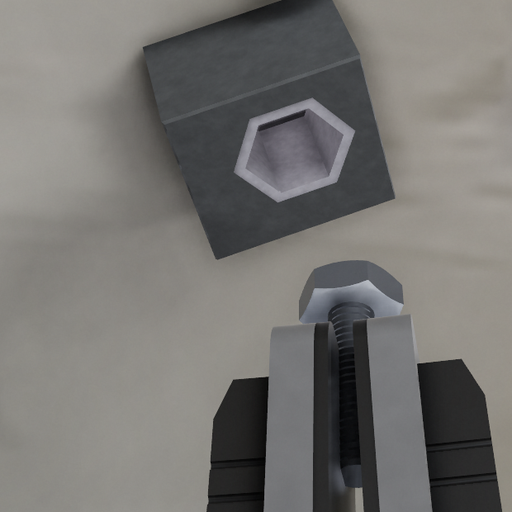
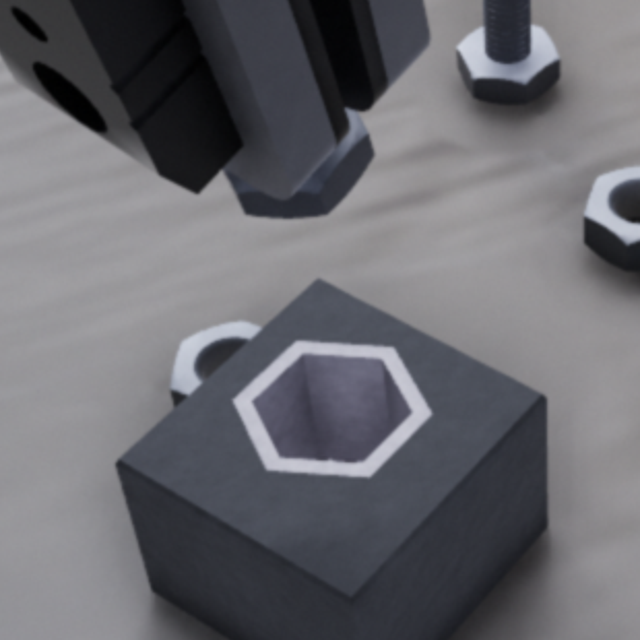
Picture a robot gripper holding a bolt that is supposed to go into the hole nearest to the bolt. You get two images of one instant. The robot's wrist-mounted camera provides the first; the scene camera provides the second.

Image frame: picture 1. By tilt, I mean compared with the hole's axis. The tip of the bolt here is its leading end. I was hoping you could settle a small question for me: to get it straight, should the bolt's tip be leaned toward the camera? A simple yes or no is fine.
No
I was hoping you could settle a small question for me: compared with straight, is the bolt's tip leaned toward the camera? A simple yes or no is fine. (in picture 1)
Yes
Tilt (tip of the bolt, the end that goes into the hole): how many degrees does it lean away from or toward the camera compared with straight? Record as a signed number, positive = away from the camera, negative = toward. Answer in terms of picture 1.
-4°
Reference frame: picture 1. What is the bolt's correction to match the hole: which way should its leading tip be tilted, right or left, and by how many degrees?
Left, 15 degrees
